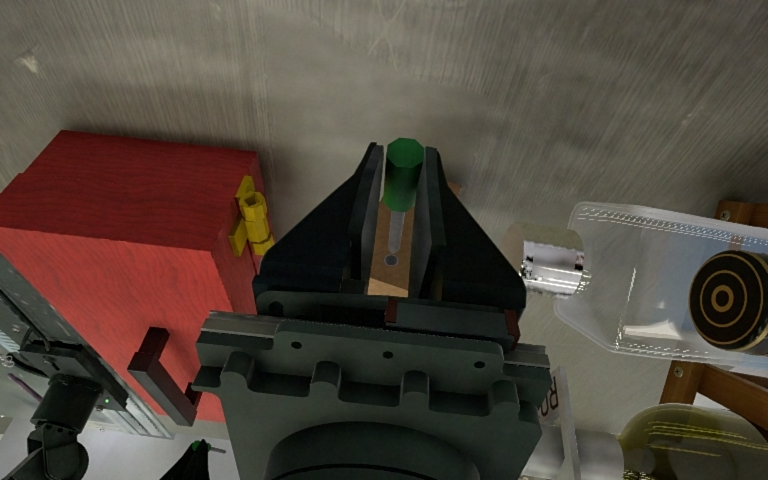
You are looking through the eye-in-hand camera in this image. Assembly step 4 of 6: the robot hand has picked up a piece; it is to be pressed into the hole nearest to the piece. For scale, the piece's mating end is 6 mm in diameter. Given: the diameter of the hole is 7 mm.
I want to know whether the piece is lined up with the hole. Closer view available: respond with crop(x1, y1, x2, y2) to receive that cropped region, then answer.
crop(330, 200, 440, 310)
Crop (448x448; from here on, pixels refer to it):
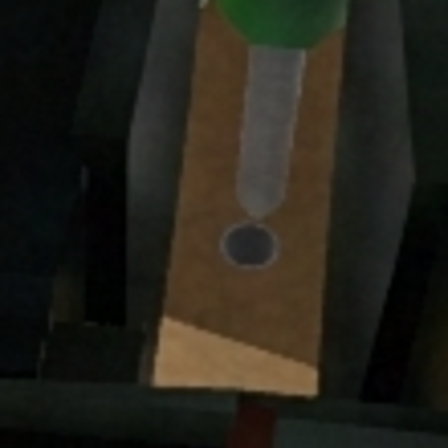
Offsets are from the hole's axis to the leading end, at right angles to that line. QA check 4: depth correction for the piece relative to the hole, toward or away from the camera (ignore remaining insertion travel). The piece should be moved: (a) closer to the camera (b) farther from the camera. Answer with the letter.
b
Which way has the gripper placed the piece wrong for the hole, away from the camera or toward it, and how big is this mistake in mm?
Toward the camera, 6.6 mm.
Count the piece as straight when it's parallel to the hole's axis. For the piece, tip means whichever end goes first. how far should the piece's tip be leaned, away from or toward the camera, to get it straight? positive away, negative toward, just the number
-10°
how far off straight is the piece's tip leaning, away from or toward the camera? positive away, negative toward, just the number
+10°
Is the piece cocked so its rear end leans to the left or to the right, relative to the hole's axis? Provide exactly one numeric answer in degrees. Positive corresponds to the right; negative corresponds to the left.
0
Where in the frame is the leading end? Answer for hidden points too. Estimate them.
x=258, y=207
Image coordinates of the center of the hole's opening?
x=249, y=245
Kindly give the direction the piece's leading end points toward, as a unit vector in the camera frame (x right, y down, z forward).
[-0.04, 0.48, 0.87]
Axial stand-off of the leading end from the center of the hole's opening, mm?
16.9 mm
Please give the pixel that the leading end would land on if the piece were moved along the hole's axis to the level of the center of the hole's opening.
x=248, y=285
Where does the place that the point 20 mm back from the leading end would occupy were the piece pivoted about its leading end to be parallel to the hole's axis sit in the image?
x=271, y=104
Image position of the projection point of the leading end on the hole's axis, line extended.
x=259, y=167
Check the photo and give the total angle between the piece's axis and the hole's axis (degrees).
10
